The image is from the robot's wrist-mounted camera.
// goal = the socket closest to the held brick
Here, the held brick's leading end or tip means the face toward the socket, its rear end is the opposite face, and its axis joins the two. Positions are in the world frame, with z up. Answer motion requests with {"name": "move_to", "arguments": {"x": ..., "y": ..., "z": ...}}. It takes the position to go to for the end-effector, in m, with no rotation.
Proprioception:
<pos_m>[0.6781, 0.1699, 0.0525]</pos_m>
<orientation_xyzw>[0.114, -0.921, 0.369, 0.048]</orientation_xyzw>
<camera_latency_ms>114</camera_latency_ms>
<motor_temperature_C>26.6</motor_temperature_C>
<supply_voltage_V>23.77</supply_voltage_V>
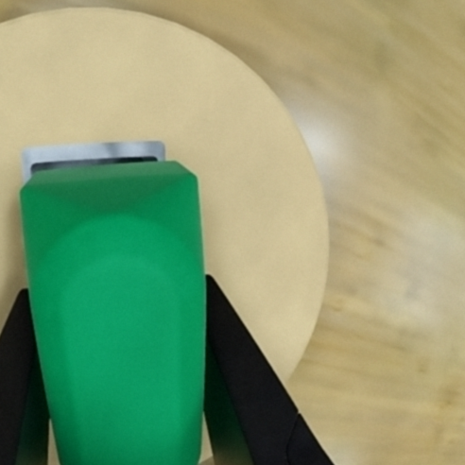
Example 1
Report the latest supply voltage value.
23.77 V
